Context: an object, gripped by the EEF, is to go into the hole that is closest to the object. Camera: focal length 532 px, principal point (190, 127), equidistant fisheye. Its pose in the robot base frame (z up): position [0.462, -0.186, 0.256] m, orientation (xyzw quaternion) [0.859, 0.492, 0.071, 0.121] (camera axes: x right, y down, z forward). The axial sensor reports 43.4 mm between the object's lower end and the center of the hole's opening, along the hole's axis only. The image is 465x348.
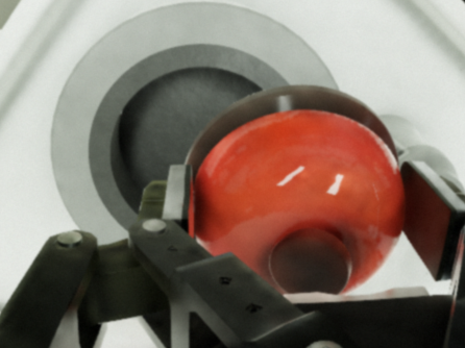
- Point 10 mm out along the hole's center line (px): (201, 166)
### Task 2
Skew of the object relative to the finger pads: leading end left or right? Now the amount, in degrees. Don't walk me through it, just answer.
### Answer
0°
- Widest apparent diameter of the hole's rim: 182 px
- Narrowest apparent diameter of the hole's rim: 170 px
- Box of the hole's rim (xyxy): [110, 67, 291, 238]
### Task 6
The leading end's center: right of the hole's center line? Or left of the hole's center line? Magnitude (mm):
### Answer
30 mm right
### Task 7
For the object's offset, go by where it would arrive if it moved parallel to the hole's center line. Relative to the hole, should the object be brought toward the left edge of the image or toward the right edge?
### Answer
It should be brought toward the left edge.
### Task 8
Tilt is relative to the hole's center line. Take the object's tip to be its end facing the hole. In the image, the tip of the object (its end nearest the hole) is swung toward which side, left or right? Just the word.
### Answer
right
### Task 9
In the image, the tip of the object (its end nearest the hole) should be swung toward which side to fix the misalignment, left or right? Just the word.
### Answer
left
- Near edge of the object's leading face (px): (269, 87)
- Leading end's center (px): (291, 181)
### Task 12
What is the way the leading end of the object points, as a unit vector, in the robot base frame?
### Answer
[-0.22, 0.15, -0.97]
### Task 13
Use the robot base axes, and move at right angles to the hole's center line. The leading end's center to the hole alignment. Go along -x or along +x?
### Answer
-x
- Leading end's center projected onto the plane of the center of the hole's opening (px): (272, 142)
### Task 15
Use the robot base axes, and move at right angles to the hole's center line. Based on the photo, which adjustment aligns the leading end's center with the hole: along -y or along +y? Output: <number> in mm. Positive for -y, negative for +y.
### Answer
28
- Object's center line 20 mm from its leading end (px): (300, 221)
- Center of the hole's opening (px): (201, 157)
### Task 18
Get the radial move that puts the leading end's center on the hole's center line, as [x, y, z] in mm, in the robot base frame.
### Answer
[-8.9, -28.3, 0.0]
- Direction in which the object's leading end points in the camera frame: [0.02, -0.52, 0.86]
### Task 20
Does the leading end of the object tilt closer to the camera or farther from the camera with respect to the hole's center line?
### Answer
Closer
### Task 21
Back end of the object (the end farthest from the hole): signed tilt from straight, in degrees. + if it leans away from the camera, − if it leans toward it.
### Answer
14°
